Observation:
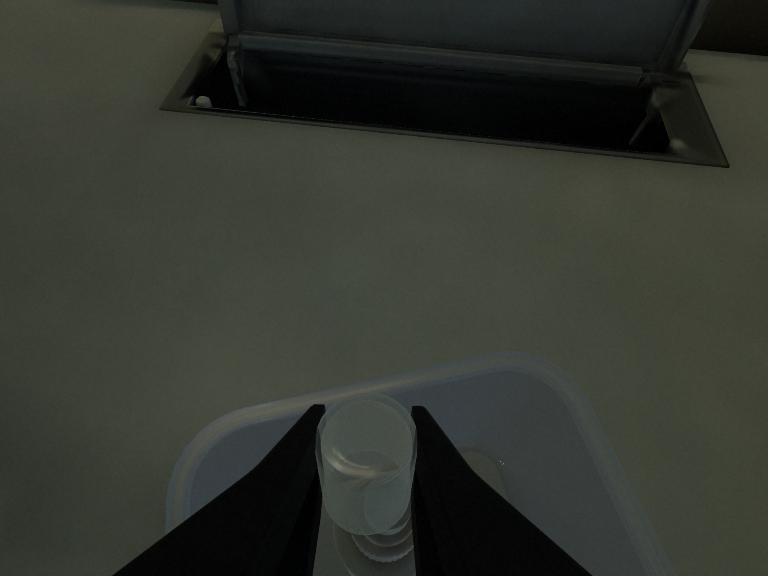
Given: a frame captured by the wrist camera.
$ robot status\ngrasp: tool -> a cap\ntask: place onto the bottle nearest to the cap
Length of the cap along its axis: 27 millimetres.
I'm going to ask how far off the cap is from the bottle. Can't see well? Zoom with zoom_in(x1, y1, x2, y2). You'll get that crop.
zoom_in(290, 390, 470, 570)
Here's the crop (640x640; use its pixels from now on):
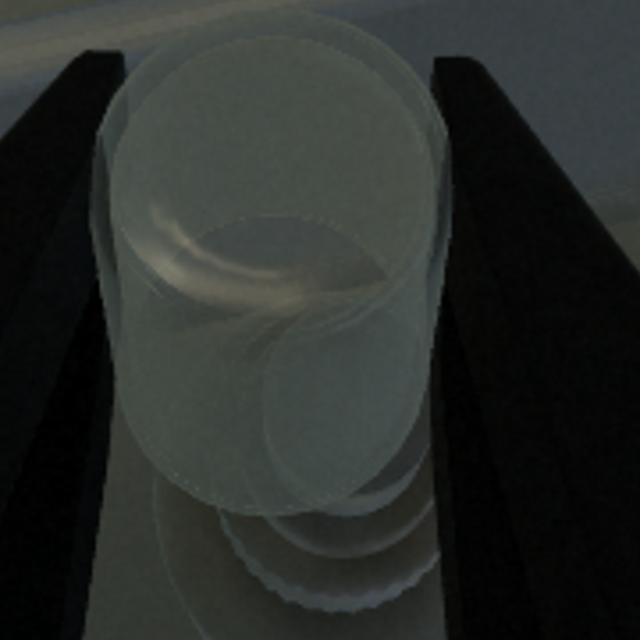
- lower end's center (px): (272, 351)
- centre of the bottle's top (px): (351, 393)
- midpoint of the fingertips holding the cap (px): (278, 123)
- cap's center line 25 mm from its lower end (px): (272, 174)
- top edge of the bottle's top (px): (350, 298)
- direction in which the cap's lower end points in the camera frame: [-0.03, 0.71, 0.70]
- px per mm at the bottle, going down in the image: 14.3

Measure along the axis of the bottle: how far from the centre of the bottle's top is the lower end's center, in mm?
Can't tell exactly from nearly end-on: roughly 3 to 17 mm. A look from the side would help.
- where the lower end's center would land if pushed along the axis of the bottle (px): (273, 389)

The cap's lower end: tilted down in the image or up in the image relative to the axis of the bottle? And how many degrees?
down, 11°

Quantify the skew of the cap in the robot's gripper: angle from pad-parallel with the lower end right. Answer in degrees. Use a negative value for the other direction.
0

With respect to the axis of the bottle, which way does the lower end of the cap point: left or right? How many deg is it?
0°
